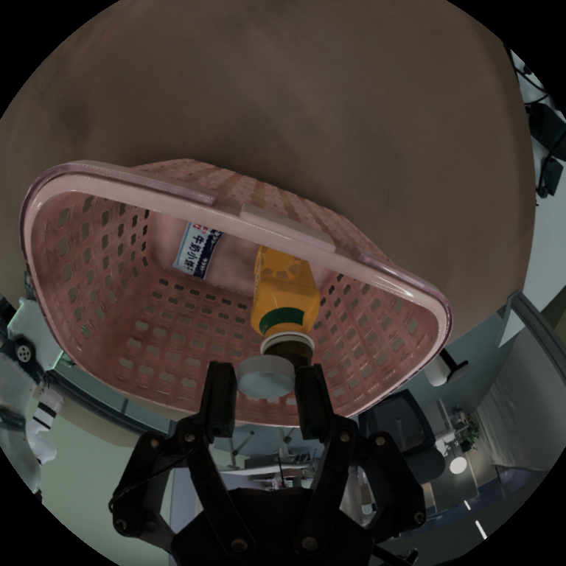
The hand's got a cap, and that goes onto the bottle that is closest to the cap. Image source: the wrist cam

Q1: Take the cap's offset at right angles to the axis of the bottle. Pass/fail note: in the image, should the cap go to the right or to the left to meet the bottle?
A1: To the right
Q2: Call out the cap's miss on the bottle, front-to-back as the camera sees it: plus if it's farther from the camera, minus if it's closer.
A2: -8.1 mm
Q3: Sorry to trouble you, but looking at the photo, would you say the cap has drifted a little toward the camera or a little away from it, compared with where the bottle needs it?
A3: toward
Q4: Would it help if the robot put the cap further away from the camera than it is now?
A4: Yes
